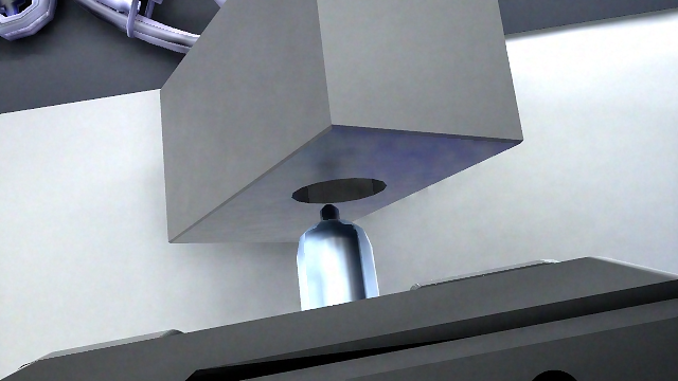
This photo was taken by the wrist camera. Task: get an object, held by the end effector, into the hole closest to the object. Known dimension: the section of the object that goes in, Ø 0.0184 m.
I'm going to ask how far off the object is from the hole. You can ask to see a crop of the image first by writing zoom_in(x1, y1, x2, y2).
zoom_in(230, 90, 470, 330)
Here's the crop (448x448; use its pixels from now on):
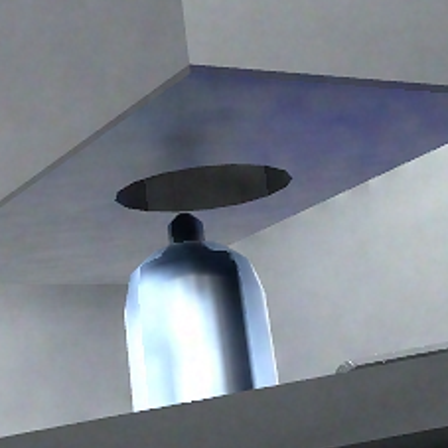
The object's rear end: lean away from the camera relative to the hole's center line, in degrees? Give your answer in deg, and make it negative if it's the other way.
-10
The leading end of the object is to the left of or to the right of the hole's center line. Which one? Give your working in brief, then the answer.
Leading end at [183, 215], hole at [203, 189]
Gap along the axis ≈ 3.8 mm
Pushed straight in, it lands at [180, 188]
Its miss has a component of 22.7 px to the left
Scale that way ≈ 7.41 px/mm
Offset = 22.7 / 7.41 = 3.1 mm
Final answer: Left
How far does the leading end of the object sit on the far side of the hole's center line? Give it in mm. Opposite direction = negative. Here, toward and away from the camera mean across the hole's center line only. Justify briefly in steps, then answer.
Leading end at [183, 215], hole at [203, 189]
Gap along the axis ≈ 3.8 mm
Pushed straight in, it lands at [180, 188]
Its miss has a component of 4.0 px nearer to the camera
Scale that way ≈ 1.83 px/mm
Offset = 4.0 / 1.83 = 2.2 mm
Final answer: -2.2
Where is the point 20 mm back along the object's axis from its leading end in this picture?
[201, 358]
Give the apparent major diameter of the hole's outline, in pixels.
176 px
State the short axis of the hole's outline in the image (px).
43 px
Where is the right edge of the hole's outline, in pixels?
[292, 179]
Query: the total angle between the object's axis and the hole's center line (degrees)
10°
